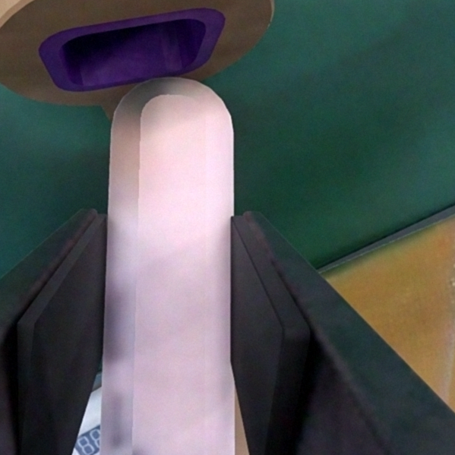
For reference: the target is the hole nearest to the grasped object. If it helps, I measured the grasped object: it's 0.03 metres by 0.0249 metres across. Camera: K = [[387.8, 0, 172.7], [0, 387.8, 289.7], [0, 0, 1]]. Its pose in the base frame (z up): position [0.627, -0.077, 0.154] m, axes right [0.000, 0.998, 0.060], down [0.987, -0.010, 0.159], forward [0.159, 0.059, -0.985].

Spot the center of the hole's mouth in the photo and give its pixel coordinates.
(133, 56)

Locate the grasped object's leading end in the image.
(172, 97)

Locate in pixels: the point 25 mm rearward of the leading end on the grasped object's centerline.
(170, 187)

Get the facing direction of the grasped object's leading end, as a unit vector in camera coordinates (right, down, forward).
[0.02, -0.99, 0.12]

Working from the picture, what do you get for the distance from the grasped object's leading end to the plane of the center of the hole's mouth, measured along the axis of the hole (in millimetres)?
5.0 mm

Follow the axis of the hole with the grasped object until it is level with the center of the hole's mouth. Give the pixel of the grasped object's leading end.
(168, 77)

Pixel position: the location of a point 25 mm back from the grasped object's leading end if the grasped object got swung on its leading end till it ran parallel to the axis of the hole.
(189, 192)

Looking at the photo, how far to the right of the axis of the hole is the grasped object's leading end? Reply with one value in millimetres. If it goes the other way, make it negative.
7.3

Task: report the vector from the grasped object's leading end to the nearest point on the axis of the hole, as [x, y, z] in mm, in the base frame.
[1.7, -8.5, 16.2]

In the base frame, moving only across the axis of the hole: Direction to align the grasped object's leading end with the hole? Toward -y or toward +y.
-y

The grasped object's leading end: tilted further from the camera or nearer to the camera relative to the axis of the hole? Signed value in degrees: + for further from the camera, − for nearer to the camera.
17.4

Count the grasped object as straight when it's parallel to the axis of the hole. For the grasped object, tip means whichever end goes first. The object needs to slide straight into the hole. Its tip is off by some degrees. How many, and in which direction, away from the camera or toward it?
17.4 degrees, away from the camera.

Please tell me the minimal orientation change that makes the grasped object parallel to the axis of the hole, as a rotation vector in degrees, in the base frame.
[-3, 16, 13]

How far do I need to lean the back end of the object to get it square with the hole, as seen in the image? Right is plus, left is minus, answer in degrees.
11.2°

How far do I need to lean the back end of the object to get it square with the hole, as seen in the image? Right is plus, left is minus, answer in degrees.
11.2°

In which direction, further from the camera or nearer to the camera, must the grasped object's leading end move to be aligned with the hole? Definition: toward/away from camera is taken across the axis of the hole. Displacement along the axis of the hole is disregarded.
Nearer

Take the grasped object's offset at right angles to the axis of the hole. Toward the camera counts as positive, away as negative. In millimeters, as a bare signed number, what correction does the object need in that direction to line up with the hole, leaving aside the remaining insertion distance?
16.9

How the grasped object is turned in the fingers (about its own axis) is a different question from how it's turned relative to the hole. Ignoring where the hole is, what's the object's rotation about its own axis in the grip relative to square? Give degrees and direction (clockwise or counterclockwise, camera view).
2.8° clockwise

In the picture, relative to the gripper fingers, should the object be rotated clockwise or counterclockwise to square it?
It should be rotated counterclockwise.

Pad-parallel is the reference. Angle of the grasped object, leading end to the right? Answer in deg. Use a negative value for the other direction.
-0.2
